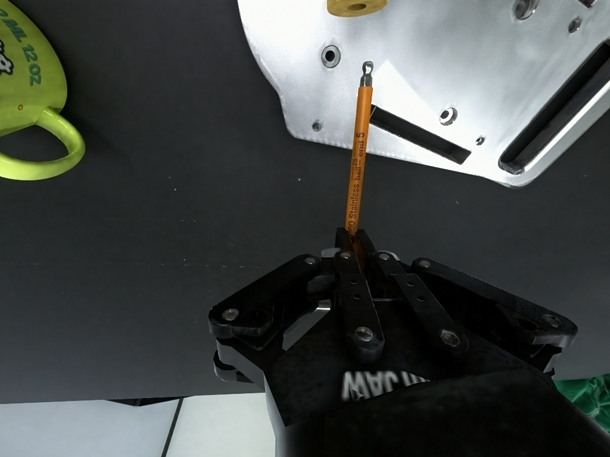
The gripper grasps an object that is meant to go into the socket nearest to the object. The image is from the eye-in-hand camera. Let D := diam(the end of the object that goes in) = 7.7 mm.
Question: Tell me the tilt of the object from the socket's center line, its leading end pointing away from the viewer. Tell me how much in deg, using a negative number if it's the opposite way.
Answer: 3
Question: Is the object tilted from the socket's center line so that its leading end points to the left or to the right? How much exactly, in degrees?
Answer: 4° right
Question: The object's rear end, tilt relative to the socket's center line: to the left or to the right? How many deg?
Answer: 4° left
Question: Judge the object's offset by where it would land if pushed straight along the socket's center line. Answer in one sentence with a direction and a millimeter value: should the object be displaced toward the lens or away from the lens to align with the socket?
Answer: It should be displaced 6.5 mm toward the lens.
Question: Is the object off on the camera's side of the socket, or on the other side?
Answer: the other side
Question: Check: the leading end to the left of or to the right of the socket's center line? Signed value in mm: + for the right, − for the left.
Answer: 6.4
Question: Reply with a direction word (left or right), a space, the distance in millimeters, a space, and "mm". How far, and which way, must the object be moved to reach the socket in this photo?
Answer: left 6.4 mm
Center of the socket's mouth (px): [356, 7]
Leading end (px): [368, 61]
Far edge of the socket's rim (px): [356, 10]
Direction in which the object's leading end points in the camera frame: [0.03, -0.93, -0.37]
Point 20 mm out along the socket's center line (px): [355, 57]
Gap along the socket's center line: 21.5 mm
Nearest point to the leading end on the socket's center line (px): [355, 60]
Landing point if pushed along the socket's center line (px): [370, 10]
